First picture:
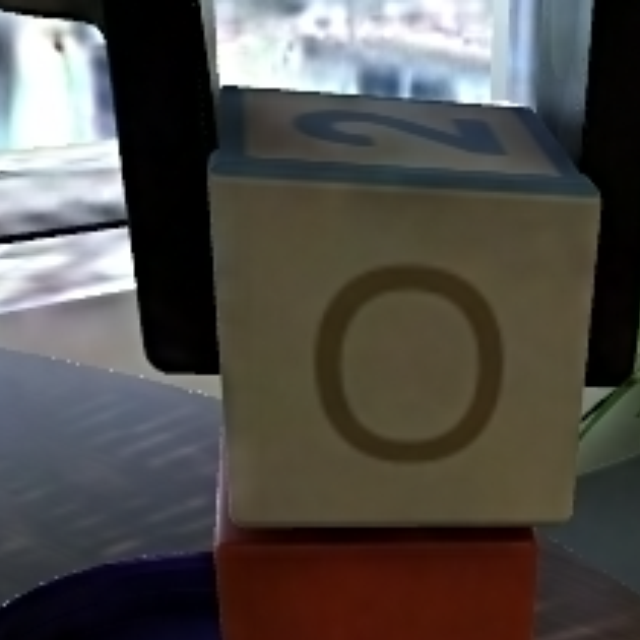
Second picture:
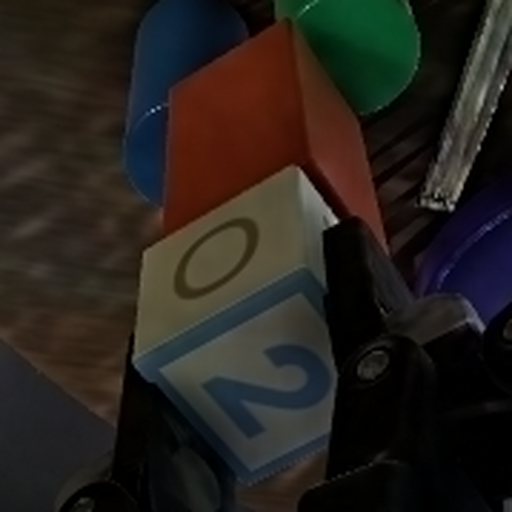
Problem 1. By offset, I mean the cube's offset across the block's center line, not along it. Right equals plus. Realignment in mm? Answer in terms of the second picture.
2.2 mm
